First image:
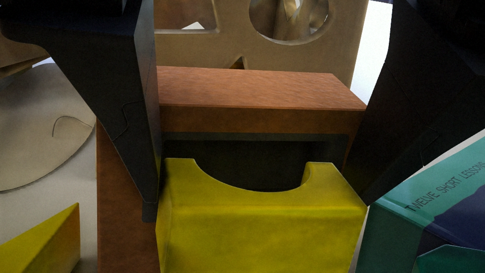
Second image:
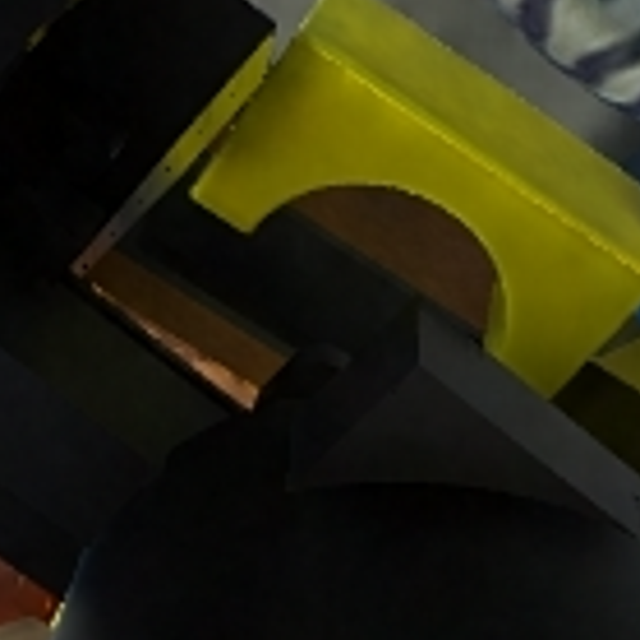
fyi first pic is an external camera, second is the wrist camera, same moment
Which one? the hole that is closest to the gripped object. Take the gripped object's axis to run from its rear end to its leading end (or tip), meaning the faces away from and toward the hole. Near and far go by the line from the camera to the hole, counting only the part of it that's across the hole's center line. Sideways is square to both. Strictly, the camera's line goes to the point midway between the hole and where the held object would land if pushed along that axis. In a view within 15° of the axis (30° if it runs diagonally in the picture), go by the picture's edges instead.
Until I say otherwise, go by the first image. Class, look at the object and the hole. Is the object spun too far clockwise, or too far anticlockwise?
clockwise
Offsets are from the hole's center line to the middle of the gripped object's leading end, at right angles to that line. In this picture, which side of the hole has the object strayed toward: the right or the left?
It has strayed toward the left.
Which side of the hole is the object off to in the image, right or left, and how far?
Left, 2.7 mm
